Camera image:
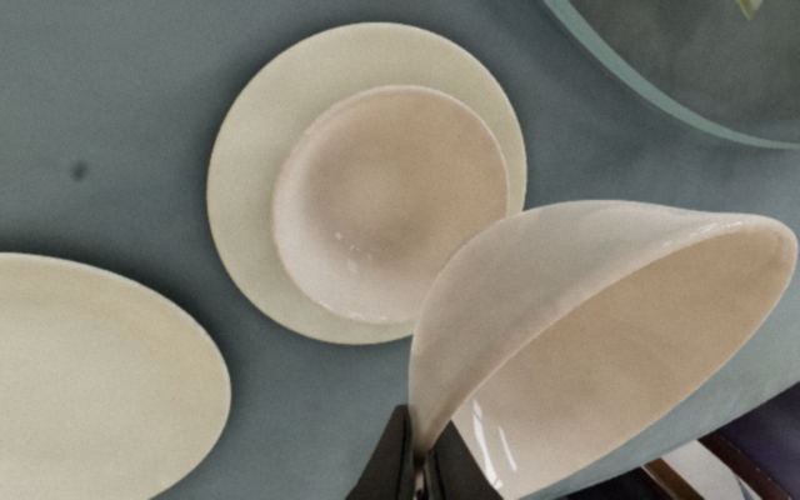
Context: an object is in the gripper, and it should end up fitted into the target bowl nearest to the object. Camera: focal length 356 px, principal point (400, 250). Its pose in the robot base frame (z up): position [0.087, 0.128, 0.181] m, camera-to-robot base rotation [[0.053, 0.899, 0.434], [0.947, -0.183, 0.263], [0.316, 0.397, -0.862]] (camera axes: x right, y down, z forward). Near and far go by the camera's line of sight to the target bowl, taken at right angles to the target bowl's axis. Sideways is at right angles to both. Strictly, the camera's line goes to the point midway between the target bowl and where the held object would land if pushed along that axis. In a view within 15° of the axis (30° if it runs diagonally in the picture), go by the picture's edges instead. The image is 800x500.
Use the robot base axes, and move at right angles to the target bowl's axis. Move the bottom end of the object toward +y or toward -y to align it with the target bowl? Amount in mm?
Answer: 22.2 mm -y

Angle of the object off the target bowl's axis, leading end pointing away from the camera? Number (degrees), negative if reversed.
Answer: -10

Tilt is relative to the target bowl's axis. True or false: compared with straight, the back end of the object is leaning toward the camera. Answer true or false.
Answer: false

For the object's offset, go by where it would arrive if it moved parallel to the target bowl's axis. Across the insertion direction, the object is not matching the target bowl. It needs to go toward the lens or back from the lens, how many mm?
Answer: Toward the lens, 22.6 mm.

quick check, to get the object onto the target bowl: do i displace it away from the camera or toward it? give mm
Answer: toward the camera, 22.6 mm

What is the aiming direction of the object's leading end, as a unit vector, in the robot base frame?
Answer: [-0.21, -0.03, -0.98]

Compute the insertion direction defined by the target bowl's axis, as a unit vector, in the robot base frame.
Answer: [0.00, 0.00, -1.00]

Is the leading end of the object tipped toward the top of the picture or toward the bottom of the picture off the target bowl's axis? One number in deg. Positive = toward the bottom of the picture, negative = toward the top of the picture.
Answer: -7

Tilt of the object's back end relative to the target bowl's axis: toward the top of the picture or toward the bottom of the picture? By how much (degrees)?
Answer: 7° down

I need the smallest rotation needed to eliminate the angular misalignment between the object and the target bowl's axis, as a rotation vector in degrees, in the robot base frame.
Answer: [2, -12, 0]

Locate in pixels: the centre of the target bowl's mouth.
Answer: (401, 221)

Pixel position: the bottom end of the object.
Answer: (493, 273)

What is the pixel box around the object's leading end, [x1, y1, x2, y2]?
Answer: [432, 215, 551, 321]

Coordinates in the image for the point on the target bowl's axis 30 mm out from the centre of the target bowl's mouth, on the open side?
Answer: (427, 247)

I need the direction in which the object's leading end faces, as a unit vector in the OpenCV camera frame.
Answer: [-0.35, -0.57, 0.74]

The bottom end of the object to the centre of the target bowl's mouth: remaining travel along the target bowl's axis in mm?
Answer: 41.8 mm

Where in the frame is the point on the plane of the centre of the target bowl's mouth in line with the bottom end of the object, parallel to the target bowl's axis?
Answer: (446, 234)

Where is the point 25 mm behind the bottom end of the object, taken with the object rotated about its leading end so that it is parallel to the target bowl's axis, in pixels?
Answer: (536, 309)

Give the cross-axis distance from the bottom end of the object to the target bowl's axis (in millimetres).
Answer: 24.6
